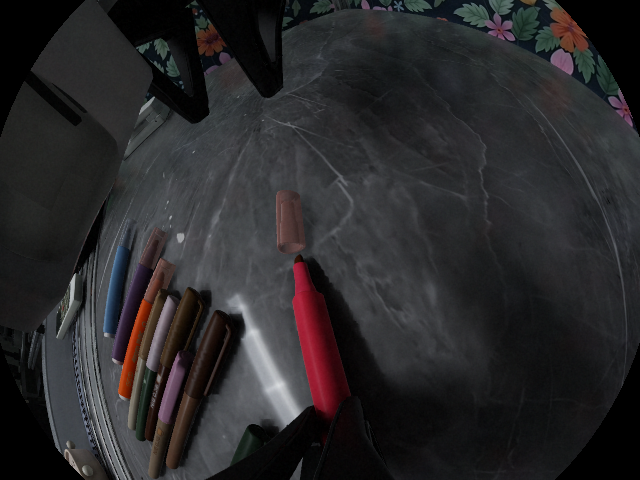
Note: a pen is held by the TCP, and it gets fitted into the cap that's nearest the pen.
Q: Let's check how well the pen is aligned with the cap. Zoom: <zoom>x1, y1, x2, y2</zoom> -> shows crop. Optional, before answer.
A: <zoom>250, 220, 350, 320</zoom>
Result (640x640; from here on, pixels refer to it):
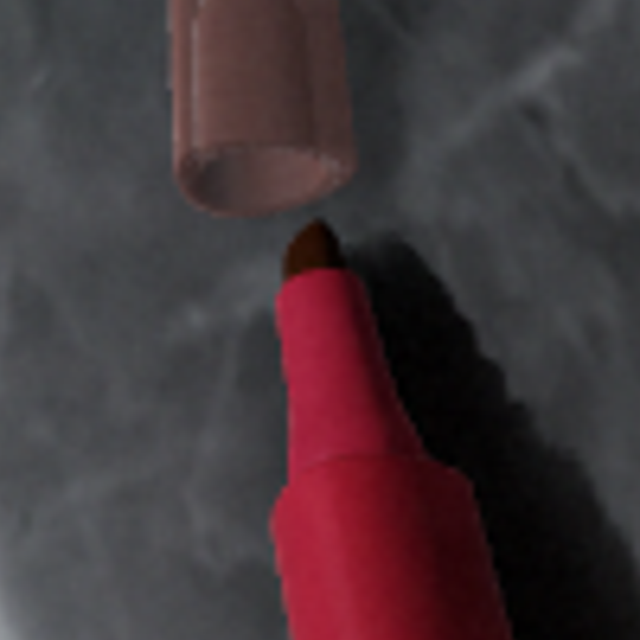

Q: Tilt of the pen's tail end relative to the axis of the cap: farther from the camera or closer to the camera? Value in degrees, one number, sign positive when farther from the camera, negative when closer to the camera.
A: -14

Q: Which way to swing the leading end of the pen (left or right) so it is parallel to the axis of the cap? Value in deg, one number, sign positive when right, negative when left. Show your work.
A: Leading end at (309, 222)
30 mm back along its center line: (379, 541)
If it were straight, that would be at (346, 575)
The difference has a component of 34.0 px right
At about 13.37 px/mm, that's 34.0 / 13.37 = 2.5 mm
Its tail end leans asin(2.5 / 30) = 5° that way, so its leading end points left
Answer: 5

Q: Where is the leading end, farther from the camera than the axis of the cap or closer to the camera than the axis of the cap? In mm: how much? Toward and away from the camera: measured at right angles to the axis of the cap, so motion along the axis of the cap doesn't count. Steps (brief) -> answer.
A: Leading end at (309, 222), cap at (260, 179)
Gap along the axis ≈ 4.2 mm
Pushed straight in, it lands at (305, 177)
Its miss has a component of 1.7 px farther from the camera
Scale that way ≈ 5.12 px/mm
Offset = 1.7 / 5.12 = 0.3 mm
Answer: farther, 0.3 mm

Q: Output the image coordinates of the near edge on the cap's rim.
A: (256, 151)

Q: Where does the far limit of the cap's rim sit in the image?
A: (263, 206)

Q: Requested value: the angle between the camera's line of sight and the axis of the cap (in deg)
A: 64 deg

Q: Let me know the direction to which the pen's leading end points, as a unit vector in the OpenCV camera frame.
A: [-0.22, -0.74, 0.64]

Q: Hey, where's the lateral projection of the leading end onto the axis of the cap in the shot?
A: (263, 224)

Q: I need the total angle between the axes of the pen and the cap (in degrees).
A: 15 deg
